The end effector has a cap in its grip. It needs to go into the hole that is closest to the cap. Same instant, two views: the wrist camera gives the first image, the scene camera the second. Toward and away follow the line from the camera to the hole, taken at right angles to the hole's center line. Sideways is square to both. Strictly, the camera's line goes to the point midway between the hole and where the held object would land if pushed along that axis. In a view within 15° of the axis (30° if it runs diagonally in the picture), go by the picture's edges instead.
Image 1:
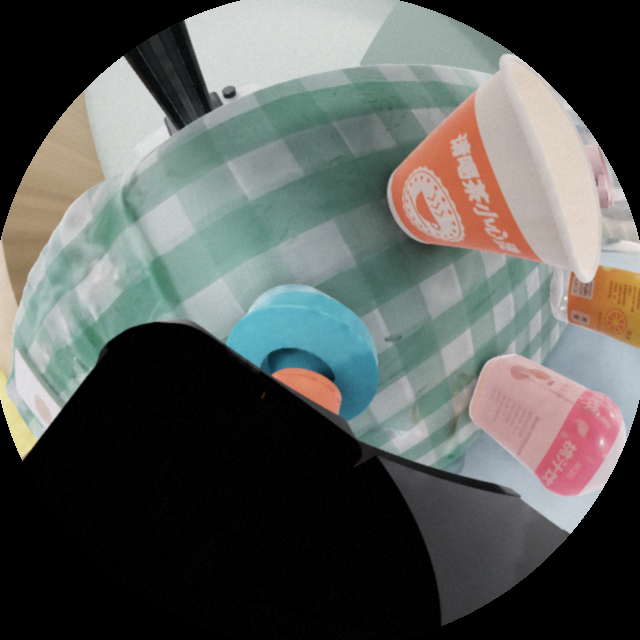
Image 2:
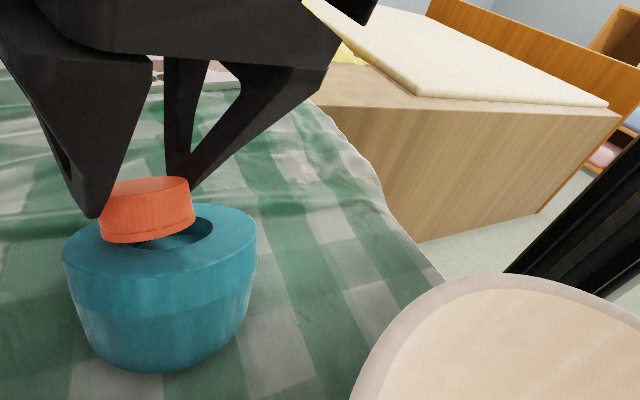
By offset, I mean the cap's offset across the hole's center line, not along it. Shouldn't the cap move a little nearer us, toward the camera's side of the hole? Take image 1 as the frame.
Yes

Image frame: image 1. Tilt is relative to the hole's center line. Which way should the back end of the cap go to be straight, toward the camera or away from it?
Toward the camera, by 6°.

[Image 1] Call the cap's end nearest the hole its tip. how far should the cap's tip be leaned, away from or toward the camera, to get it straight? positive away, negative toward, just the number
+6°

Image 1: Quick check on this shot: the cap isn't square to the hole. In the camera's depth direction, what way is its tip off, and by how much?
Toward the camera, 6°

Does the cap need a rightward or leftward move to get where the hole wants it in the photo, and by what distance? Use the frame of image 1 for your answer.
Leftward, 5.0 mm
